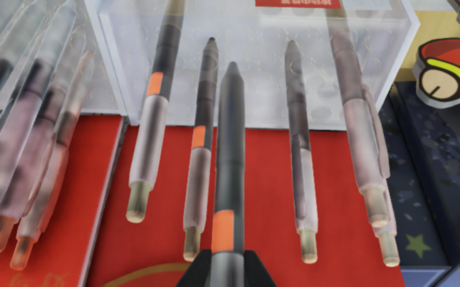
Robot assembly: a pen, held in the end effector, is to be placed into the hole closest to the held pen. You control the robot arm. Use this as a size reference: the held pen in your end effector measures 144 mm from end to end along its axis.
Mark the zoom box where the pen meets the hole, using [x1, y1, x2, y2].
[160, 0, 300, 140]
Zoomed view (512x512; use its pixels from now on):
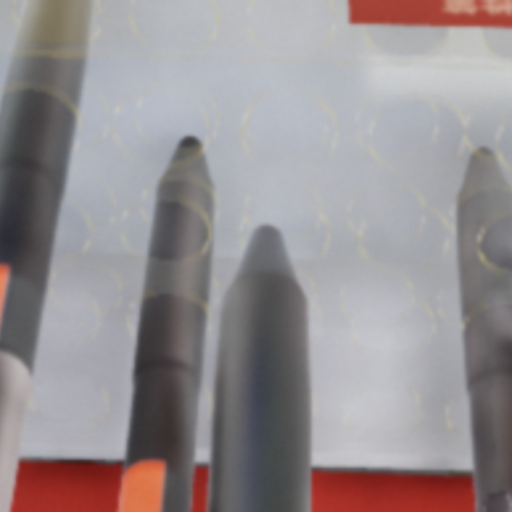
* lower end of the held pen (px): [266, 231]
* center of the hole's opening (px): [289, 136]
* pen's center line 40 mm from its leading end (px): [259, 479]
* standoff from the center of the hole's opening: 23.5 mm
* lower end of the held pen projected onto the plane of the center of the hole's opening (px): [269, 120]
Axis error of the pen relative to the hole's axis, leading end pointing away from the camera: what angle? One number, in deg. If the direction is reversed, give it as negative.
-1.3
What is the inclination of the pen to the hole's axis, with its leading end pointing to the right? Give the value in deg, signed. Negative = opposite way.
-0.1
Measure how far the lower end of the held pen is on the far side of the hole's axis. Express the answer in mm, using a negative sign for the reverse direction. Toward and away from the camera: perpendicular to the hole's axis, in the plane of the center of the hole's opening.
-2.3
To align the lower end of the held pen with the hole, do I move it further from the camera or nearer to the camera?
further
